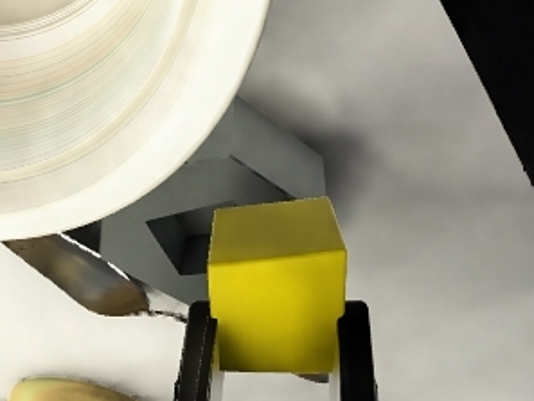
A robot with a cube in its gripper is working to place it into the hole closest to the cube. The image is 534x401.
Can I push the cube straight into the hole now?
No. Swing the cube's rear end 25° away from the viewer, pivoting on its leading end. Roll it 16° anticlockwise, as seen from its rear end. Move the cube 18.3 mm to the left and 24.3 mm away from the viewer. Then slide it straight in.
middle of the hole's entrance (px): (206, 243)
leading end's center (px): (272, 255)
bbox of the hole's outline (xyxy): [145, 200, 264, 275]
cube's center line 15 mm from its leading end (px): (275, 286)
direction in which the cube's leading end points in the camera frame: [0.04, -0.20, 0.98]
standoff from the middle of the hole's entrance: 22.2 mm
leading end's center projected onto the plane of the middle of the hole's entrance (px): (273, 191)
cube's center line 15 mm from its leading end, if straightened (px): (272, 306)
